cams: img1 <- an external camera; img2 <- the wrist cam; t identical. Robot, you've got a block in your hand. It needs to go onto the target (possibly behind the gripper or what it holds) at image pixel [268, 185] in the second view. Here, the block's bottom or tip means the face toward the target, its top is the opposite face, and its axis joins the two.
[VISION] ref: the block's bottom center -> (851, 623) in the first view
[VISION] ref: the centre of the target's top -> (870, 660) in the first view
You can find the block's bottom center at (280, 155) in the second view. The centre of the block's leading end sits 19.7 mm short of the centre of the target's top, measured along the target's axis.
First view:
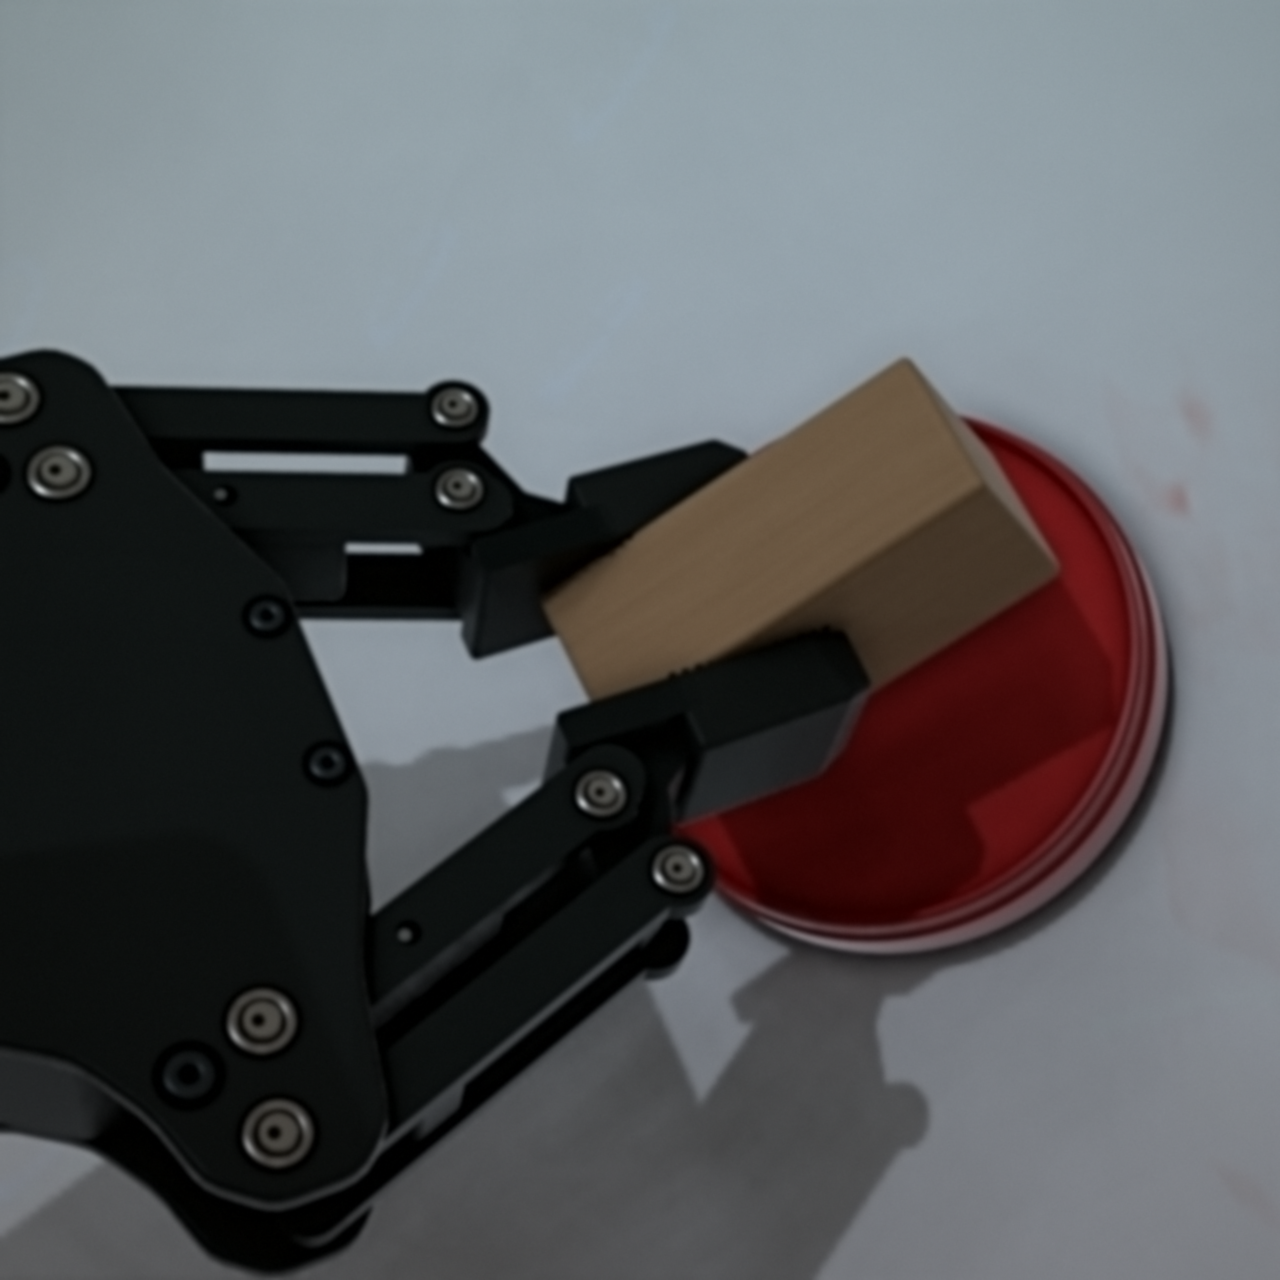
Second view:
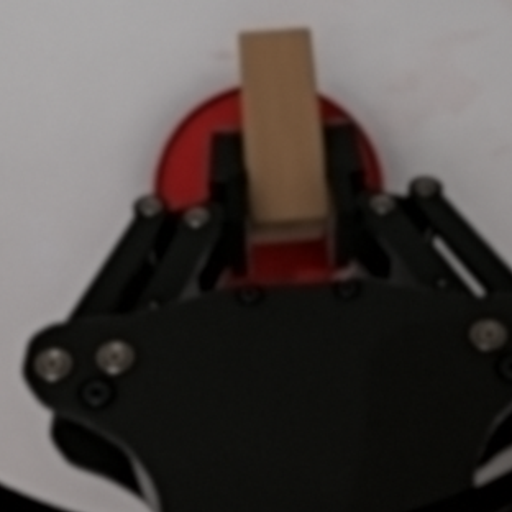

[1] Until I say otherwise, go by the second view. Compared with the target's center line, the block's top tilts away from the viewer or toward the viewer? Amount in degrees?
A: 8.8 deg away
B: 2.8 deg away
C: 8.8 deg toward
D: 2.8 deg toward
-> D
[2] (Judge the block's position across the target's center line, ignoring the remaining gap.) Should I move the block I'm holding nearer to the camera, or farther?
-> I should move it nearer.
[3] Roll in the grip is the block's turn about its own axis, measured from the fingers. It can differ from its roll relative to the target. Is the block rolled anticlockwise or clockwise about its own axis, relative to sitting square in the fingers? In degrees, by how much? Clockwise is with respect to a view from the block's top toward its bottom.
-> 0.8 deg anticlockwise
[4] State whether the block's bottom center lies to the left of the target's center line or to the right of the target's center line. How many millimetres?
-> 3.1 mm right
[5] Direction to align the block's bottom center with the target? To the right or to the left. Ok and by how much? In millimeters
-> 3.1 mm left
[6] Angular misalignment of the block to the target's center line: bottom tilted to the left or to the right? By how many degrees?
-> 0.1 deg left
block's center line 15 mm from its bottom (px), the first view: (804, 584)
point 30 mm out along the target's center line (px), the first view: (790, 581)
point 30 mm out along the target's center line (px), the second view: (267, 152)
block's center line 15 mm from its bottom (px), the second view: (281, 138)
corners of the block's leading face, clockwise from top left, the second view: (241, 76), (305, 71), (322, 238), (252, 243)
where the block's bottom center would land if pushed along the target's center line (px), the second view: (279, 176)
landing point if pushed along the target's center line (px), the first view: (901, 673)
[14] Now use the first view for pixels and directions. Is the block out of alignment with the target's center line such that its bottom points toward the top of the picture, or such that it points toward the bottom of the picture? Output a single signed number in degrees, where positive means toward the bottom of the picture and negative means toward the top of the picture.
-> -1.2
